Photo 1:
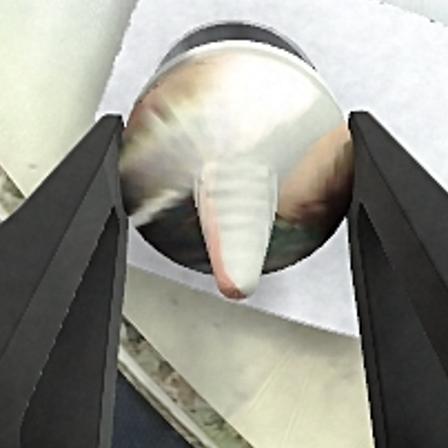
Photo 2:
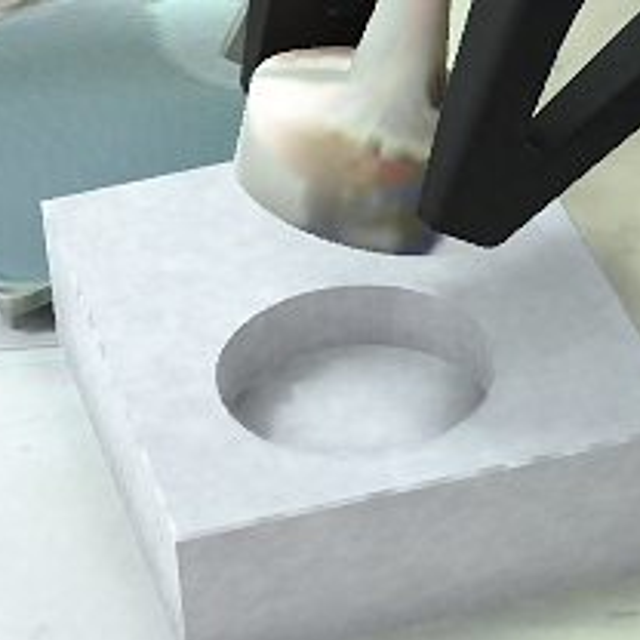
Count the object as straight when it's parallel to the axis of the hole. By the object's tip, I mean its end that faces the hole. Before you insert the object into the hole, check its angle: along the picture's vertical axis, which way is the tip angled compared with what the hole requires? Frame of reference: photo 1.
Up
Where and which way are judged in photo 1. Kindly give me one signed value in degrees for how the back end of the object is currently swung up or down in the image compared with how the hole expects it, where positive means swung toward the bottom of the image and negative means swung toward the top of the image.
+18°
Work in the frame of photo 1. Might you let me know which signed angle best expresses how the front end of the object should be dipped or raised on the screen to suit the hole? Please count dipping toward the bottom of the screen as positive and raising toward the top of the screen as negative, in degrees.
+18°
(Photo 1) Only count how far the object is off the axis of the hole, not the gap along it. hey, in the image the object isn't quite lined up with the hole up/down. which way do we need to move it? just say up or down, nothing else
up
